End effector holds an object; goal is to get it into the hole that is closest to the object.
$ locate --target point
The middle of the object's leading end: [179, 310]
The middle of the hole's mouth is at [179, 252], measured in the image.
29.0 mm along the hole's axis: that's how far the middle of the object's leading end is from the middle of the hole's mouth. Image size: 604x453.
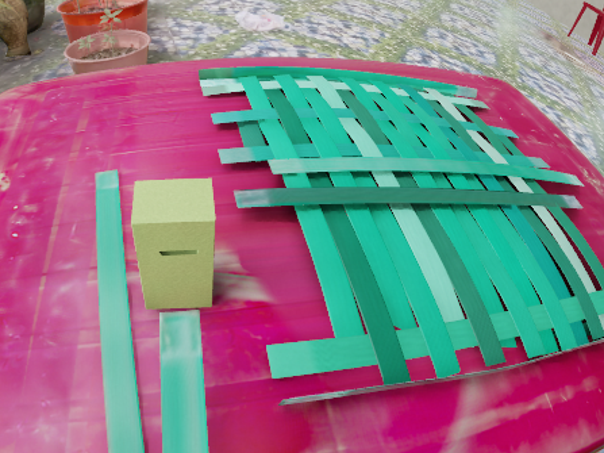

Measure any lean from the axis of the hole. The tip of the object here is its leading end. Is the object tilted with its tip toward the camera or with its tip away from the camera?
It's tilted 4° with its tip toward the camera.

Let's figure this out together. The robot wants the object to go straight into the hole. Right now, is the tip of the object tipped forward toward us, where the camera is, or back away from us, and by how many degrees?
Forward toward us, 4 degrees.

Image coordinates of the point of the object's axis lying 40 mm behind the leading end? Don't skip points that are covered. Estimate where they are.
[182, 409]

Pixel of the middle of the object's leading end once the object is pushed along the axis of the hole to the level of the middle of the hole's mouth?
[178, 254]
